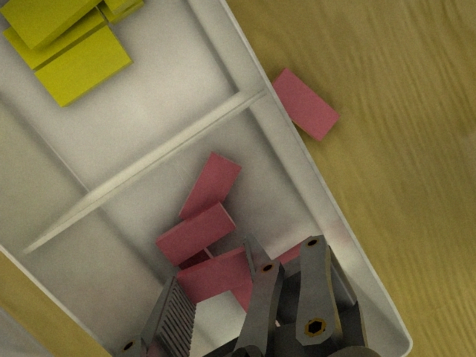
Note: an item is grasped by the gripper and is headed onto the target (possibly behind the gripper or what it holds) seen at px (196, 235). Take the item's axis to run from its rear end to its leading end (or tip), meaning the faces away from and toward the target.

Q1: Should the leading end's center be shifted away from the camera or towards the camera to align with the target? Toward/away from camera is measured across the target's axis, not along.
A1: Towards
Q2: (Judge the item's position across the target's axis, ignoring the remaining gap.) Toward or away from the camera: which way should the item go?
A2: Toward the camera
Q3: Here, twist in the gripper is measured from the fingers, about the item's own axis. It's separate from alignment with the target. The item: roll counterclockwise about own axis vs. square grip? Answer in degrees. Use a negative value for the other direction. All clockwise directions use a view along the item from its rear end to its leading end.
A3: -8
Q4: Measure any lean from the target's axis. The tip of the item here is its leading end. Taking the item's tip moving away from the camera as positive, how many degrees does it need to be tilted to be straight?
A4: -4°
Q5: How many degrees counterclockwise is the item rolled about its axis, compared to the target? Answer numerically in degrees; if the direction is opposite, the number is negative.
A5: -11
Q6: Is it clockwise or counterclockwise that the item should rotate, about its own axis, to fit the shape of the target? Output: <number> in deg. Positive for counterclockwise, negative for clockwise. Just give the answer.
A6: 11
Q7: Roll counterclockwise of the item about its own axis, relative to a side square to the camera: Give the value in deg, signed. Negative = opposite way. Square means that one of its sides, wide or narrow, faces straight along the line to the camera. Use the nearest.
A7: 19
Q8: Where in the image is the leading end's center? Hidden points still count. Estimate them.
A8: [218, 271]
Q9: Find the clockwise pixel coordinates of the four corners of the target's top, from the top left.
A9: [154, 243], [218, 202], [236, 228], [174, 267]
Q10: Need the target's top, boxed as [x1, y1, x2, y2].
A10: [154, 202, 236, 267]
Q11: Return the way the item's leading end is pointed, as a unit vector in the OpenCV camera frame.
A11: [-0.09, -0.19, 0.98]
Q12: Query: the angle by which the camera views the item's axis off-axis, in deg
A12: 29
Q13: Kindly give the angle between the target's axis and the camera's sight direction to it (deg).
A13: 26
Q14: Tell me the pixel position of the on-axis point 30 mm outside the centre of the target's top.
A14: [195, 262]
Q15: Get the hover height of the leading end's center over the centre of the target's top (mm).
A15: 3.8
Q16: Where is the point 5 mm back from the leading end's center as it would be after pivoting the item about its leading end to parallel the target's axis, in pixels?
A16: [219, 276]
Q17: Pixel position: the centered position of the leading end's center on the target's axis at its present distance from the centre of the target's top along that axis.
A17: [196, 238]
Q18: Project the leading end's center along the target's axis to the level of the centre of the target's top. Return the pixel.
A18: [218, 268]
